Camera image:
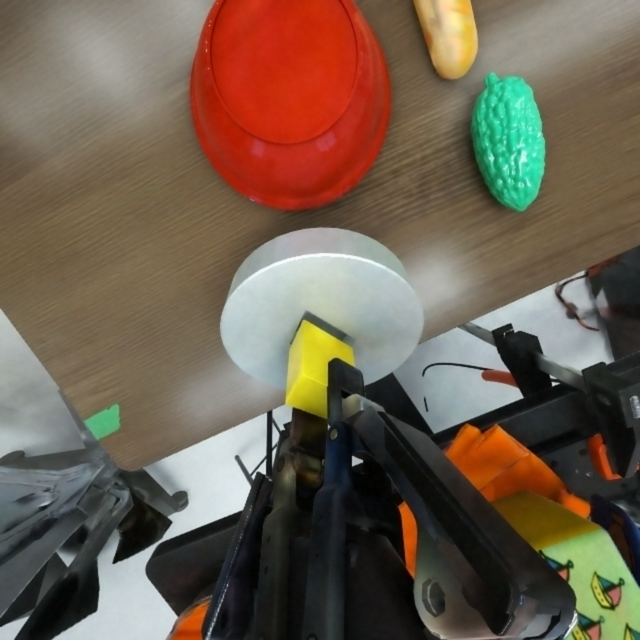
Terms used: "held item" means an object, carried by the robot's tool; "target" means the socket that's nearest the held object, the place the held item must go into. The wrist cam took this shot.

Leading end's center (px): (320, 348)
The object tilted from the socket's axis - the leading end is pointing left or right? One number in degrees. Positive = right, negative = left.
1
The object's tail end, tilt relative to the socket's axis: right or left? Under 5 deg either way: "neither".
neither
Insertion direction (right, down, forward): [-0.04, -0.69, 0.72]
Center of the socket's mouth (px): (323, 341)
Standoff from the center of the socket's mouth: 2.2 mm
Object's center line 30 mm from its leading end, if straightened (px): (323, 390)
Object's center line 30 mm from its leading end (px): (322, 389)
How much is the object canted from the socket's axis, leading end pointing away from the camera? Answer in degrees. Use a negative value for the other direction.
1
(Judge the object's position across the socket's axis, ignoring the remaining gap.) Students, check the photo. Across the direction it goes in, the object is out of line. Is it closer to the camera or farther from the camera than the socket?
Farther
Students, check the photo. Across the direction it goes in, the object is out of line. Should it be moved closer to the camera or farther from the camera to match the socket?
Closer
